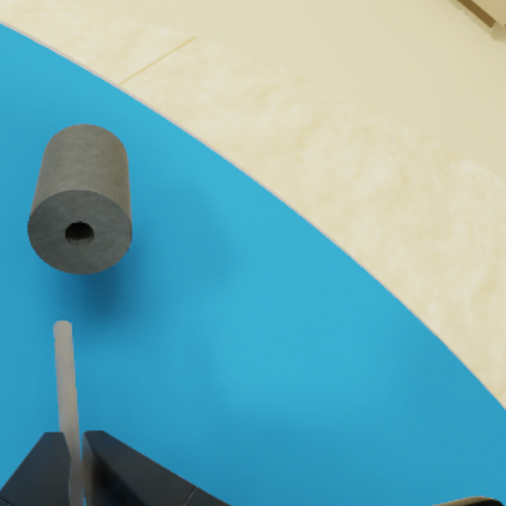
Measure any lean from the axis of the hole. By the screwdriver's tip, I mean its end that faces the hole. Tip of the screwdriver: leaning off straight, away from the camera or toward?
Toward
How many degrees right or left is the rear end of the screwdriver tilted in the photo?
9° right.
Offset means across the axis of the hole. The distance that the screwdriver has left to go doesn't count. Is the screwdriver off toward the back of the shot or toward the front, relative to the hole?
Toward the back
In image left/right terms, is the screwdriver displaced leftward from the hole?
Yes
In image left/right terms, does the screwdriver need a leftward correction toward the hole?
No
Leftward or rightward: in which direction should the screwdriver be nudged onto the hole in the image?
Rightward
